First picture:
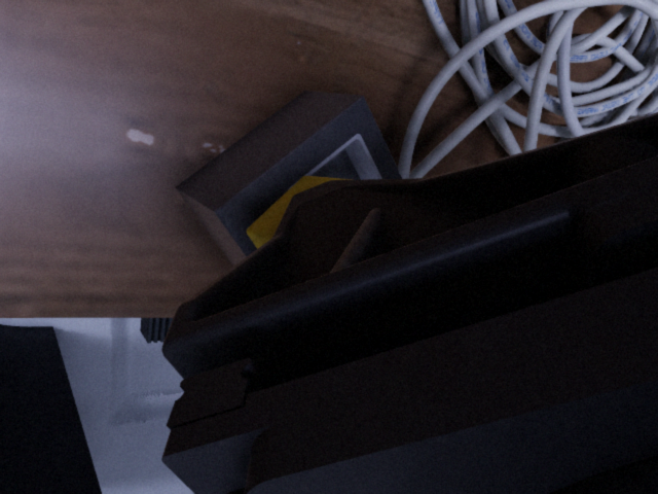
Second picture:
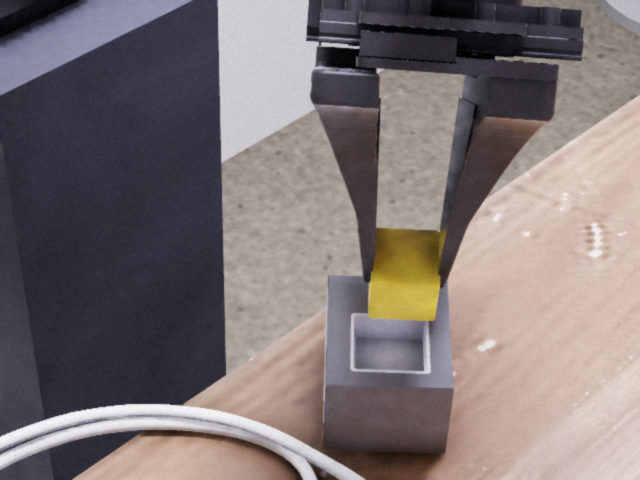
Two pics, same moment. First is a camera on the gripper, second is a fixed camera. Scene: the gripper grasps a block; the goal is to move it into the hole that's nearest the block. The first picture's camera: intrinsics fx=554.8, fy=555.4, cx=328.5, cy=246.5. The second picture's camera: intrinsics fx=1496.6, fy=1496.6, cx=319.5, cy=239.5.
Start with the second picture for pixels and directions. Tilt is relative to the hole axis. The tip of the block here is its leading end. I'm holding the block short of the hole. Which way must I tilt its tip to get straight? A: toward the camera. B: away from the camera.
A
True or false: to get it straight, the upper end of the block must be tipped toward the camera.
False
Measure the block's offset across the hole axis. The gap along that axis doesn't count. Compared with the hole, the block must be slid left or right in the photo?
Left
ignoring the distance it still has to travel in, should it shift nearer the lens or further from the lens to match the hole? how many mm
nearer the lens, 21.2 mm
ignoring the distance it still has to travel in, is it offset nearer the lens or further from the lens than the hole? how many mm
further from the lens, 21.2 mm
